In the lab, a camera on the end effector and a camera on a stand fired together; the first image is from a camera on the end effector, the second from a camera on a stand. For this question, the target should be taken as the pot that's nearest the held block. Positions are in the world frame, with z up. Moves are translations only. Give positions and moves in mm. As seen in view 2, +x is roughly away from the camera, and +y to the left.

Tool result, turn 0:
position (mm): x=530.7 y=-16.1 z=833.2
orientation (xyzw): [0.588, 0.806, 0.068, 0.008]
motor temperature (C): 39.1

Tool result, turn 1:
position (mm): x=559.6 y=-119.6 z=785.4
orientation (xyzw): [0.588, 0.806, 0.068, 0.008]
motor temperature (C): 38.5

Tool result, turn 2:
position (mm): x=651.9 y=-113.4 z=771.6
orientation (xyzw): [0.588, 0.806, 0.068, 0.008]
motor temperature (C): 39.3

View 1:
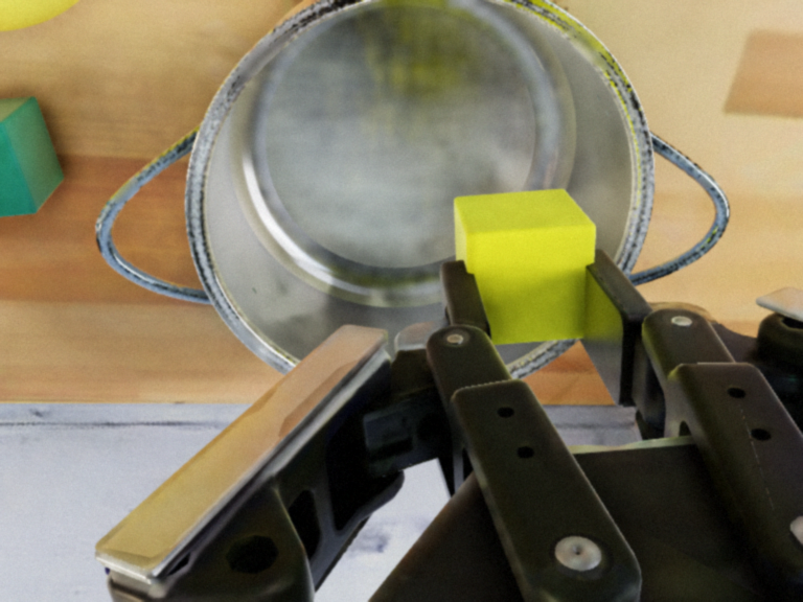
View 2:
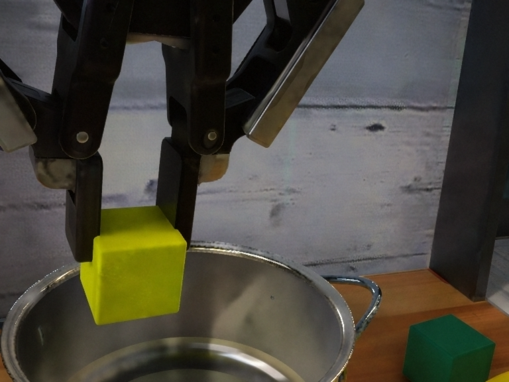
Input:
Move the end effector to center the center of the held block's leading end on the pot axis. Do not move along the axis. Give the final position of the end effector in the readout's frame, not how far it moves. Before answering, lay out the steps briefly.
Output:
Now at x=651.9 y=-113.4 z=771.6
Move by x=4.5 y=-20.8 z=0.0
x: 651.9 + 4.5 = 656.4
y: -113.4 - 20.8 = -134.2
z: 771.6 + 0.0 = 771.6
Answer: x=656.4 y=-134.2 z=771.6
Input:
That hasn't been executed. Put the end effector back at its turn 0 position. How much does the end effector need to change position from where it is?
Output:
x=-121.2 y=97.3 z=61.6
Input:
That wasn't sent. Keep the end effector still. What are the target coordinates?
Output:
x=651.9 y=-113.4 z=771.6
